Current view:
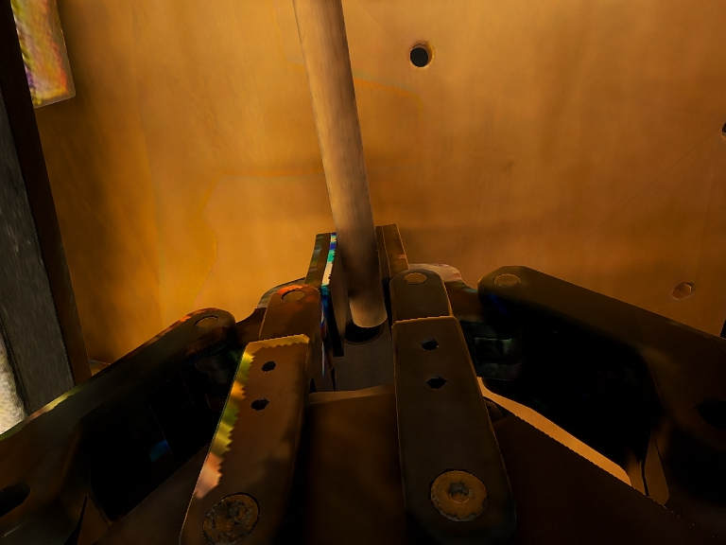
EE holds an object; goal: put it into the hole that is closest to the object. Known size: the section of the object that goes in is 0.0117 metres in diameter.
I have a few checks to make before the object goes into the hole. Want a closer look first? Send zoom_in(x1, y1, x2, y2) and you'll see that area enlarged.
zoom_in(330, 190, 500, 360)
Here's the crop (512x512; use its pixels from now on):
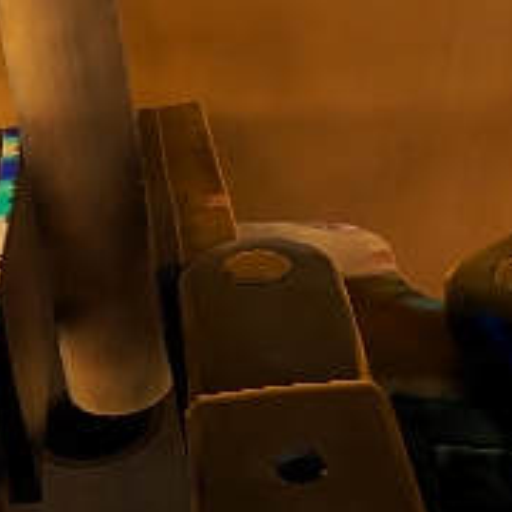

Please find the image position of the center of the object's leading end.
(121, 387)

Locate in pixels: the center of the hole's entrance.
(95, 421)

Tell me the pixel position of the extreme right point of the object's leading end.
(173, 377)

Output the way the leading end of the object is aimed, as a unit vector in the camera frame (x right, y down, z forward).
[0.15, 0.88, 0.46]

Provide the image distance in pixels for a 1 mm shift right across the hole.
9.0

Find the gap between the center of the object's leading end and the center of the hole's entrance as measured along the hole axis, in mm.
3.8

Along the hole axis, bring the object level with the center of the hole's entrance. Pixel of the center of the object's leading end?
(128, 415)

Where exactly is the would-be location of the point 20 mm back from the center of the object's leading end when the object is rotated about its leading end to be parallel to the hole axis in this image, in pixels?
(83, 230)

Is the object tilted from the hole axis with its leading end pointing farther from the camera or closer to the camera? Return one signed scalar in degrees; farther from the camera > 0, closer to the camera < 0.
-2

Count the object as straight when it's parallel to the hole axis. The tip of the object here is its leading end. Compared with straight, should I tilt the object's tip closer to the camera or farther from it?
Farther from the camera.

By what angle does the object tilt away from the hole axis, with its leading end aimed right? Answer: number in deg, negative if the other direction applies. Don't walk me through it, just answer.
-4

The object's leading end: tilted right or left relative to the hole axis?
left

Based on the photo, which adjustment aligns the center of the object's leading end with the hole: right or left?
left
